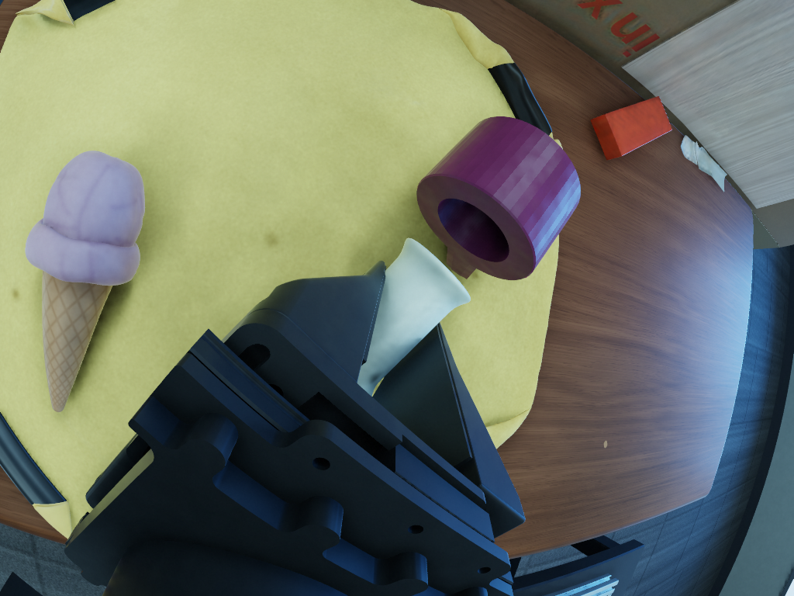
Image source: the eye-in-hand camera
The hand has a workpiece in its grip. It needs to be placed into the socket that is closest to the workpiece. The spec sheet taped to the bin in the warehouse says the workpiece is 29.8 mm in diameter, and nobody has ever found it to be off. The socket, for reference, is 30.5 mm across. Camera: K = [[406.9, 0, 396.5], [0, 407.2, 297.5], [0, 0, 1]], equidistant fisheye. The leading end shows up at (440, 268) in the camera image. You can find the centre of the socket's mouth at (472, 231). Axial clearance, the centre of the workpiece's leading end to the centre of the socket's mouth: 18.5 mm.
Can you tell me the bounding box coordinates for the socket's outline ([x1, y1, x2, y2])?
[437, 198, 509, 262]
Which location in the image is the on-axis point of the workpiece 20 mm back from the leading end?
(398, 310)
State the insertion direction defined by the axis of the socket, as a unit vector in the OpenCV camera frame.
[0.63, -0.74, 0.24]
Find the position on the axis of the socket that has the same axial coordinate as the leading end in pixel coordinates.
(441, 268)
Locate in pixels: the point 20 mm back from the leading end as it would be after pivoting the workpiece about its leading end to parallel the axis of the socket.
(402, 312)
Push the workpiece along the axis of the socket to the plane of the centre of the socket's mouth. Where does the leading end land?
(471, 230)
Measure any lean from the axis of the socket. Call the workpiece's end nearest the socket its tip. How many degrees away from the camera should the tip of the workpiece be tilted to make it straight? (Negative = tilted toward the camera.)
14°
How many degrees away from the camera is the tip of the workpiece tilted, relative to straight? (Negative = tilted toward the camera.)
-14°
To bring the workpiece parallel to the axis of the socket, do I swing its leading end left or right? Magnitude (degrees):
5° left
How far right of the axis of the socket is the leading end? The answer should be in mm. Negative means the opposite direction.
0
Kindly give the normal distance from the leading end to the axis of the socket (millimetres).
1
